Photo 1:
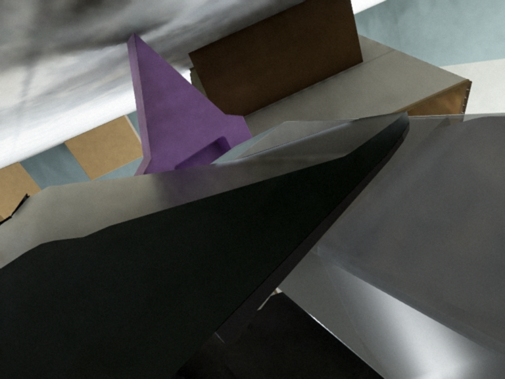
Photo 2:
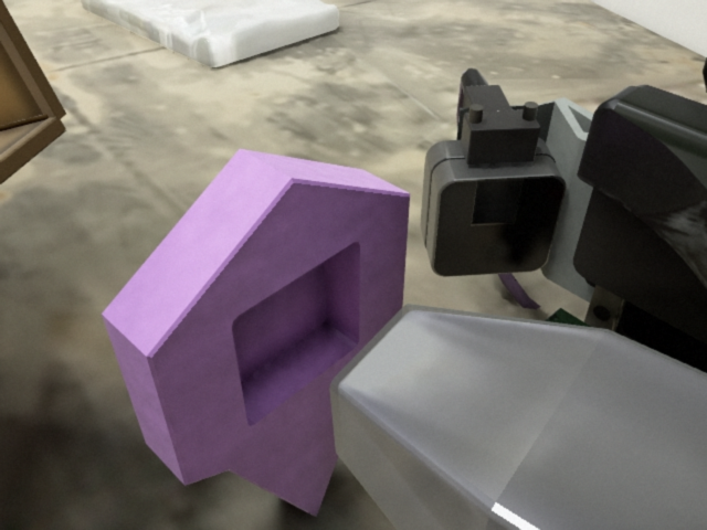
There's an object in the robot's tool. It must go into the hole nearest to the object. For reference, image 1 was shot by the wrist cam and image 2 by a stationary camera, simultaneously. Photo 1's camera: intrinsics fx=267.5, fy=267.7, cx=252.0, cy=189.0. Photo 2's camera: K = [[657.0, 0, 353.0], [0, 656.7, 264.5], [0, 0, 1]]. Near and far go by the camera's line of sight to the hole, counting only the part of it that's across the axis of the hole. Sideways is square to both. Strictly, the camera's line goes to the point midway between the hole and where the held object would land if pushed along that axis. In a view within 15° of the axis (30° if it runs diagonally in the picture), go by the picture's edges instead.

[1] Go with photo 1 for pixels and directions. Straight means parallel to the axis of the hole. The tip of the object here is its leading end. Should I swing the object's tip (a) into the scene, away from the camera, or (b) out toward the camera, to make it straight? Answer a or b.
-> b
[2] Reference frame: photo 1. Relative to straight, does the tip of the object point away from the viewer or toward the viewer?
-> away
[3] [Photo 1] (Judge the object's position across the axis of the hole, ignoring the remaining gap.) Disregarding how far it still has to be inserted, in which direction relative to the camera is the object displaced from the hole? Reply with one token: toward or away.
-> toward
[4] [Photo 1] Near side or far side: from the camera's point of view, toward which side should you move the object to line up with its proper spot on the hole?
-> Far side
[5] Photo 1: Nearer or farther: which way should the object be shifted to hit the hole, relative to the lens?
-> Farther
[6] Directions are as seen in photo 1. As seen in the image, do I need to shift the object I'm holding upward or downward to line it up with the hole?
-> upward
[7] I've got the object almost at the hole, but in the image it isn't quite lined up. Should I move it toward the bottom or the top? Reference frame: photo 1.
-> top
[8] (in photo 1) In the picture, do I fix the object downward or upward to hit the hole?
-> Fix it upward in the picture.
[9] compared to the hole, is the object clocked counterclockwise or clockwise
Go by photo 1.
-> counterclockwise
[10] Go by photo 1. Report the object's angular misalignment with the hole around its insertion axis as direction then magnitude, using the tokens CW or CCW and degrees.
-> CCW 3
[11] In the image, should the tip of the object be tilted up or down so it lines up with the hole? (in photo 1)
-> down
